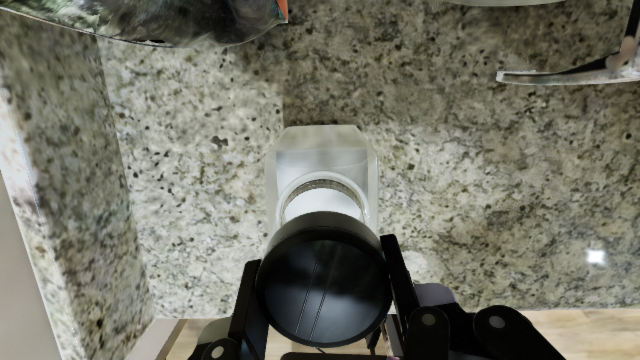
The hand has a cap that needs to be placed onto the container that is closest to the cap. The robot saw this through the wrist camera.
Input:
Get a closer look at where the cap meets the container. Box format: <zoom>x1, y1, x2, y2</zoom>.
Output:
<zoom>250, 120, 440, 310</zoom>
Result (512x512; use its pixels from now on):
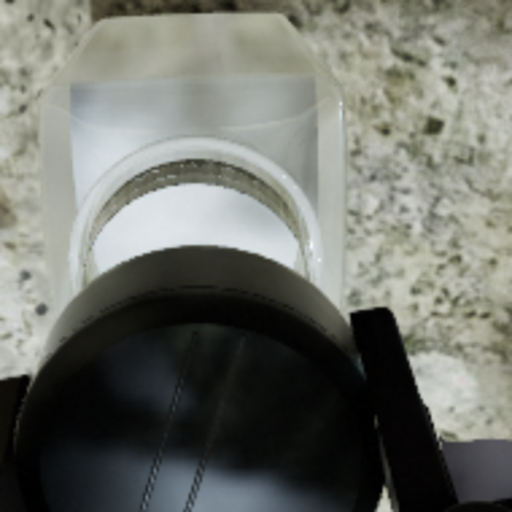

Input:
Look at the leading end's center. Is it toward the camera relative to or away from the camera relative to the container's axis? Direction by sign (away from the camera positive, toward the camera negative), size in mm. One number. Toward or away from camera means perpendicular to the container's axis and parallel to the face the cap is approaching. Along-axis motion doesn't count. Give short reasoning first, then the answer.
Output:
Leading end at [201, 395], container at [195, 292]
Gap along the axis ≈ 32.6 mm
Pushed straight on, it lands at [199, 307]
Its miss has a component of 15.7 px away from the camera
Scale that way ≈ 4.51 px/mm
Offset = 15.7 / 4.51 = 3.5 mm
=> 3.5

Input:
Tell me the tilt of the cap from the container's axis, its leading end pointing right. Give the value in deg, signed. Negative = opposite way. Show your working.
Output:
Leading end at [201, 395]
10 mm back along its center line: [200, 430]
If it were straight, that would be at [201, 430]
The difference has a component of 1.3 px left
At about 6.43 px/mm, that's 1.3 / 6.43 = 0.2 mm
Its rear end leans asin(0.2 / 10) = 1° that way, so its leading end points right
=> 1

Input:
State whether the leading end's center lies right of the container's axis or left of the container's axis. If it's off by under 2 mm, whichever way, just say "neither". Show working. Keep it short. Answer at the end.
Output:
Leading end at [201, 395], container at [195, 292]
Gap along the axis ≈ 32.6 mm
Pushed straight on, it lands at [199, 307]
Its miss has a component of 3.5 px right
Scale that way ≈ 4.94 px/mm
Offset = 3.5 / 4.94 = 0.7 mm
=> neither
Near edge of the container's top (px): [194, 176]
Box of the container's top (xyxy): [75, 177, 316, 397]
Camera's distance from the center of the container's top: 17.5 cm
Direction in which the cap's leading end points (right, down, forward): [0.02, -0.29, 0.96]
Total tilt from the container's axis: 1°
